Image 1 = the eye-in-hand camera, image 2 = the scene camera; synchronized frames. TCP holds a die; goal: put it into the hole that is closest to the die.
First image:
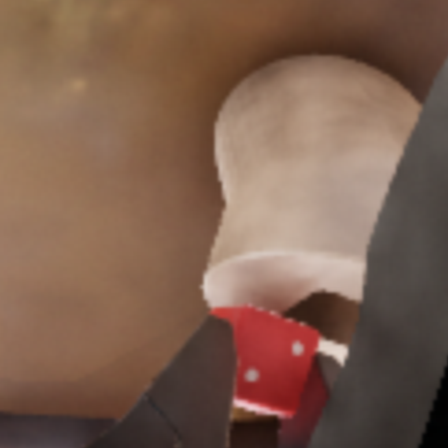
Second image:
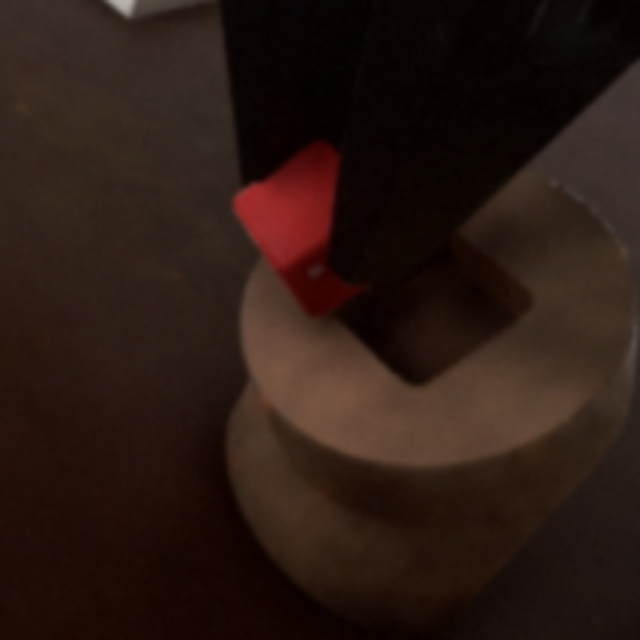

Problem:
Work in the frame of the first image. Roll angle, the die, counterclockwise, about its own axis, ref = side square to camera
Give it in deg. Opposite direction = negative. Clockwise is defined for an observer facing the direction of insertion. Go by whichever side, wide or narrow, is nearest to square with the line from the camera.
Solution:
-25
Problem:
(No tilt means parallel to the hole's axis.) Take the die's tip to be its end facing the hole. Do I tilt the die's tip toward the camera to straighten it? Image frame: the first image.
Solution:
No.
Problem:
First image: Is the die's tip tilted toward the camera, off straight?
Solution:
Yes.
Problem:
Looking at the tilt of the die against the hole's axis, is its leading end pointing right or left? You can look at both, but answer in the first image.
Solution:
Right
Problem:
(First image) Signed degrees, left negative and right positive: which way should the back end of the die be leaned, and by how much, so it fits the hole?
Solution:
+2°
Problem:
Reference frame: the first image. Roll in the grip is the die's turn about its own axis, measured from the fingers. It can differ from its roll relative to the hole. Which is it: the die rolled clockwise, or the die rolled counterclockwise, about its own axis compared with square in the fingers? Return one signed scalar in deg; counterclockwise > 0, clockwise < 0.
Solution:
-11
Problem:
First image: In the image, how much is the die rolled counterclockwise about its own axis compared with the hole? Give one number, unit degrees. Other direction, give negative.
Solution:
-10
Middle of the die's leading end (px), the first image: (266,317)
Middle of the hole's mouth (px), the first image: (349,324)
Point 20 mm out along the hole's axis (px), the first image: (323,447)
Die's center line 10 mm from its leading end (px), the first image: (248,378)
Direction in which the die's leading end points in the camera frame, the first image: [0.27, -0.88, 0.40]
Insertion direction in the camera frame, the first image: [0.23, -0.79, 0.57]
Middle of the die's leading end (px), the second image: (335,258)
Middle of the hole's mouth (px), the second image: (426,300)
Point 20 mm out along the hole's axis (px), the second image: (406,193)
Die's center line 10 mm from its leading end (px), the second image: (310,218)
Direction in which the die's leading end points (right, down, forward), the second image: [0.47, 0.44, 0.77]
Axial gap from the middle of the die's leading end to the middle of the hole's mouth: 1.7 mm
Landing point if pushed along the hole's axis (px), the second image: (337,266)
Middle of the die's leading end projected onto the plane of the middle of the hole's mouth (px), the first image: (268,307)
